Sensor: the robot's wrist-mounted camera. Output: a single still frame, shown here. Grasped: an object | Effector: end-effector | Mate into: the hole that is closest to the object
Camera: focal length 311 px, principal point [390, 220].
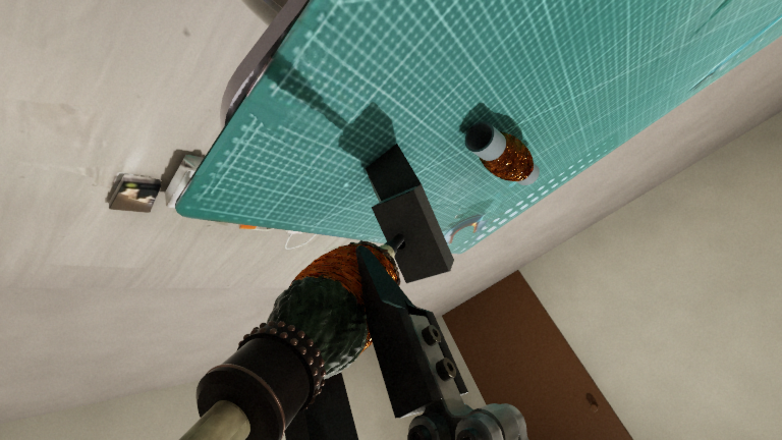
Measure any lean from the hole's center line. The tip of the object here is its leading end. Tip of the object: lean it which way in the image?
Right

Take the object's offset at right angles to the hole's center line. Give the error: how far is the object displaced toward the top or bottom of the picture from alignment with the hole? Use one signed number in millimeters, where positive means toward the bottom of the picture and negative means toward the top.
-5.1 mm

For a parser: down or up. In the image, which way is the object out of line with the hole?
up

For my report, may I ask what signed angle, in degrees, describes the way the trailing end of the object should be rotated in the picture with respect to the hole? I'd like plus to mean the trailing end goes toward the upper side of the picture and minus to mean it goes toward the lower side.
-3°

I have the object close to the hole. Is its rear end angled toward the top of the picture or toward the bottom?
Top

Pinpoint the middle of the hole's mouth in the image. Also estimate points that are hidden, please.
[400, 244]

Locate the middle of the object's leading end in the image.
[400, 237]

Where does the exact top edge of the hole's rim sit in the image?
[400, 238]

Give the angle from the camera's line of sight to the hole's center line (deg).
27 deg

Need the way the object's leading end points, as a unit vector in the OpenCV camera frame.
[0.29, -0.23, 0.93]

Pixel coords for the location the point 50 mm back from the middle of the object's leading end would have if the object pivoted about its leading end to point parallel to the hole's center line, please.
[371, 269]

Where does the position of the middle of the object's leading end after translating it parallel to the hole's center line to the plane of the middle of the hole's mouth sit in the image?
[400, 237]
